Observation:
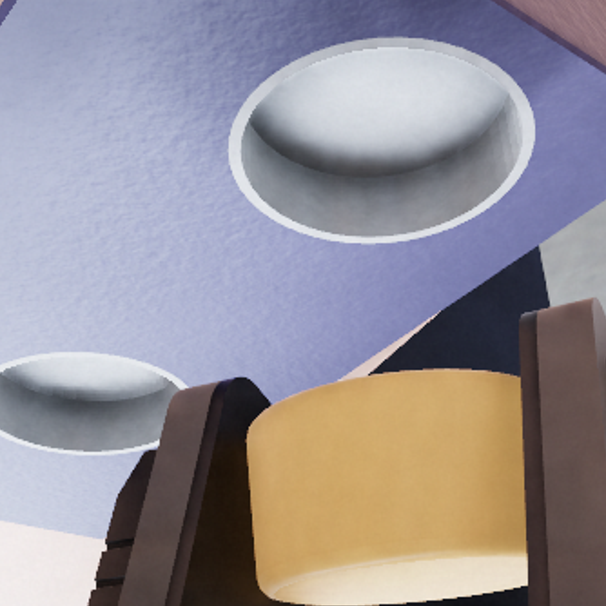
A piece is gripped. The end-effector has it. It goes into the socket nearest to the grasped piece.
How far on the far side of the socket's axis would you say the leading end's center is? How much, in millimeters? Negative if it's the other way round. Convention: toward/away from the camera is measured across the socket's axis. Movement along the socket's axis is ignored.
1

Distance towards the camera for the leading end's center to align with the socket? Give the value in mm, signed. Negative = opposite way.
1

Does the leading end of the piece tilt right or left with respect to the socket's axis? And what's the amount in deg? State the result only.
0°

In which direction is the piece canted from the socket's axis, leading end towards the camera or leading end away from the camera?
towards

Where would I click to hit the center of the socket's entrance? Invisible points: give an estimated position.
(382, 152)

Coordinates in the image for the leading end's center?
(402, 417)

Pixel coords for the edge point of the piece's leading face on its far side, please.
(406, 455)

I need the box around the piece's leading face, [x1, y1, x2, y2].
[245, 364, 558, 458]

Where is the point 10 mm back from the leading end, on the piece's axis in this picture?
(412, 517)

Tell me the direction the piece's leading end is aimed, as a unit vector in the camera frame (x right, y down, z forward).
[-0.09, -0.93, 0.35]

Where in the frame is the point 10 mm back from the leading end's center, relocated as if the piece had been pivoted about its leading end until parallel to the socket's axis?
(411, 511)

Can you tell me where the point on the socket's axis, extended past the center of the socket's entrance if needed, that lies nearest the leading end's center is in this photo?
(408, 414)

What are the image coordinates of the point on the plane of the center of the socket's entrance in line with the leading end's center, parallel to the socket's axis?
(377, 156)

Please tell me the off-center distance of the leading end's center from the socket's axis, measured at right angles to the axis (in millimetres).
1 mm
